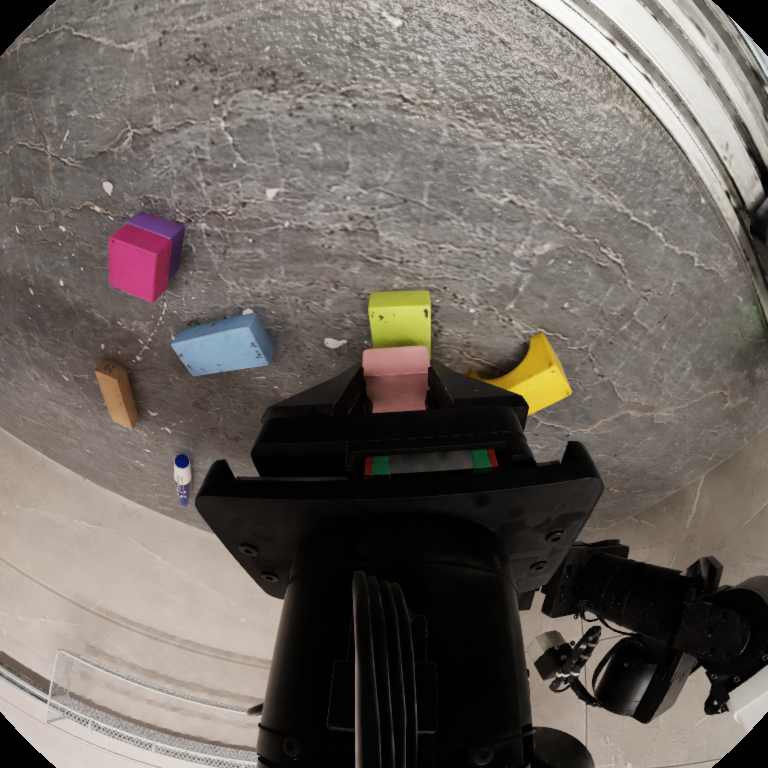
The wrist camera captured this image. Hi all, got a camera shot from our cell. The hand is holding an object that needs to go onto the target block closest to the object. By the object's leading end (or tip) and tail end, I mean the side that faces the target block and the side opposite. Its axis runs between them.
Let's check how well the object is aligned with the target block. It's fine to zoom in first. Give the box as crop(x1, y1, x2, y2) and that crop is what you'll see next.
crop(270, 240, 500, 470)
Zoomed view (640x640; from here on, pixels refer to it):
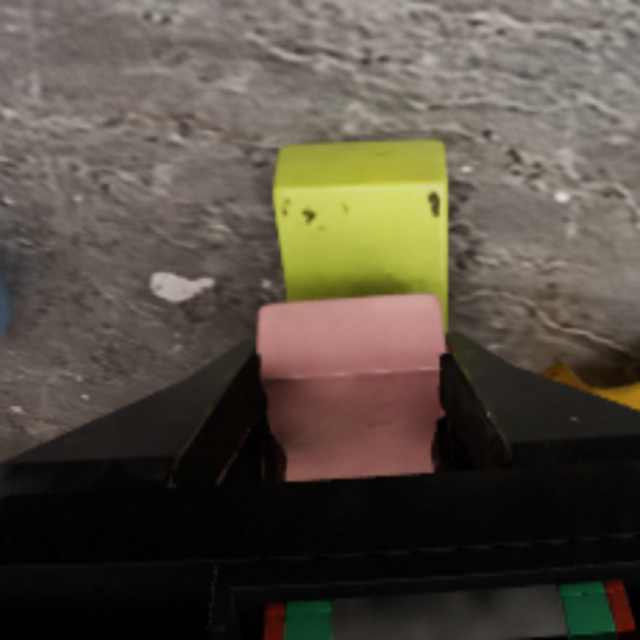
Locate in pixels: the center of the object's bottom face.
[358, 393]
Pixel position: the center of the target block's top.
[368, 320]
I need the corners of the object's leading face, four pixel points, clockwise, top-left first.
[257, 301], [439, 288], [434, 462], [297, 470]
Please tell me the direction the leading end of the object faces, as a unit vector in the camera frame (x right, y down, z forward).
[-0.02, -0.86, 0.52]
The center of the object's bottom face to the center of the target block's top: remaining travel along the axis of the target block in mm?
10.6 mm
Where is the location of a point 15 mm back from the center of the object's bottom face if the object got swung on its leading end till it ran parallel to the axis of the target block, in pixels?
[355, 454]
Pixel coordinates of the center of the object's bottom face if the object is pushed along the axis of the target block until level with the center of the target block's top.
[360, 353]
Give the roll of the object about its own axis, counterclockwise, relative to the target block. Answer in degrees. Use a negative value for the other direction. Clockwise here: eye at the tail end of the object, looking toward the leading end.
0
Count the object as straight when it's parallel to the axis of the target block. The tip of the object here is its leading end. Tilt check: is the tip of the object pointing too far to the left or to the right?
left
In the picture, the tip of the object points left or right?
left
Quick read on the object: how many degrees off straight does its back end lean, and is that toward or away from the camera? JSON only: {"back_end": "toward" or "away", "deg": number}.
{"back_end": "away", "deg": 12}
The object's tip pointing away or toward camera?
toward
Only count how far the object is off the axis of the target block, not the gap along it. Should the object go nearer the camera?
Yes
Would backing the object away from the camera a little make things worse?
Yes
